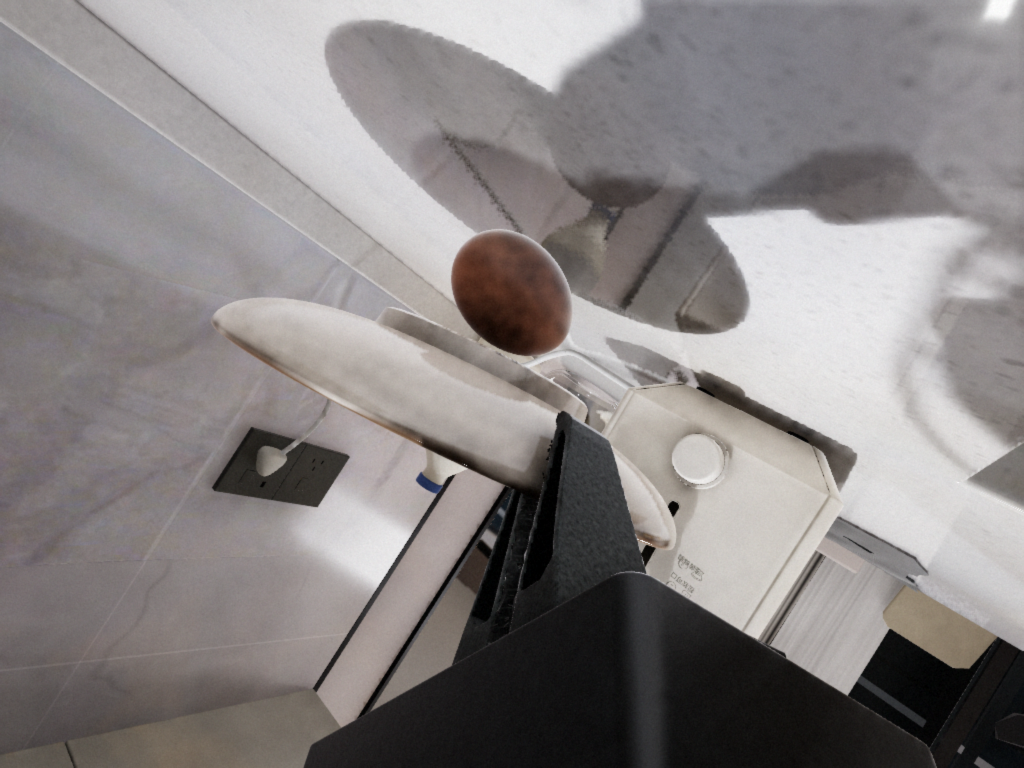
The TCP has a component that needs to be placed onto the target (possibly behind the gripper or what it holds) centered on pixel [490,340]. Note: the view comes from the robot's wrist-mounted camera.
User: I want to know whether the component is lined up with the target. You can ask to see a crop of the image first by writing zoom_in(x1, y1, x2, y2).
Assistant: zoom_in(280, 150, 620, 490)
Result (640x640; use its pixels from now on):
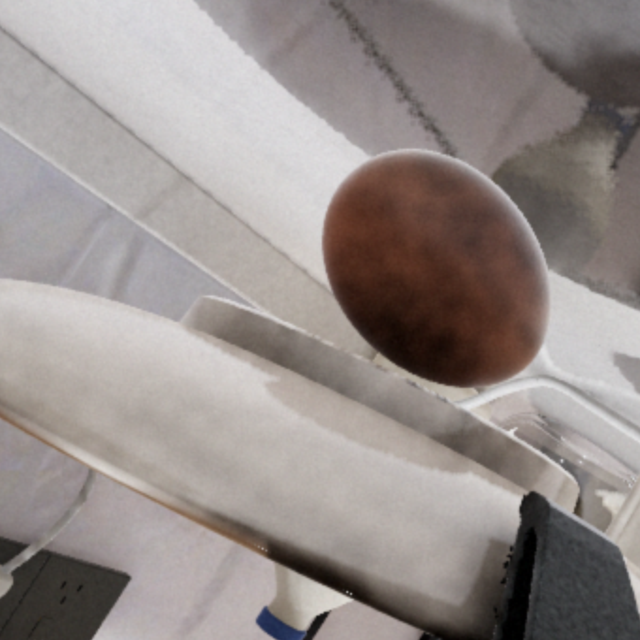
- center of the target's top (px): (396, 357)
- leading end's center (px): (393, 395)
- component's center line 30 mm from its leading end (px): (328, 524)
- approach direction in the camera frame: [0.54, -0.84, 0.02]
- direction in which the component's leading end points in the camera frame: [0.45, -0.89, 0.07]
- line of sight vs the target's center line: 86°
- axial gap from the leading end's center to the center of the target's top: 7.3 mm
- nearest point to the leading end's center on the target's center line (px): (378, 386)
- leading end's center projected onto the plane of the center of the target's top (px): (412, 366)
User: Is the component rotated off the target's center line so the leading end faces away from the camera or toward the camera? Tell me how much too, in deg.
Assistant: away, 3°
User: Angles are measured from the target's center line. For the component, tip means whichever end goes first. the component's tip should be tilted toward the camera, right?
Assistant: yes
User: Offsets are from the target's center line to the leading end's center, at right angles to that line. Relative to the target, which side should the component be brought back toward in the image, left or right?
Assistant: Left
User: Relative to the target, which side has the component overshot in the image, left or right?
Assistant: Right
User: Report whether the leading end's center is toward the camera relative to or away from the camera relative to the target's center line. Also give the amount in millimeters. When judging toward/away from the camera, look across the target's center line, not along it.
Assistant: Can't tell exactly from this view: probably between 24.0 mm toward and 1.0 mm away. I'd look again from closer, or from another side.
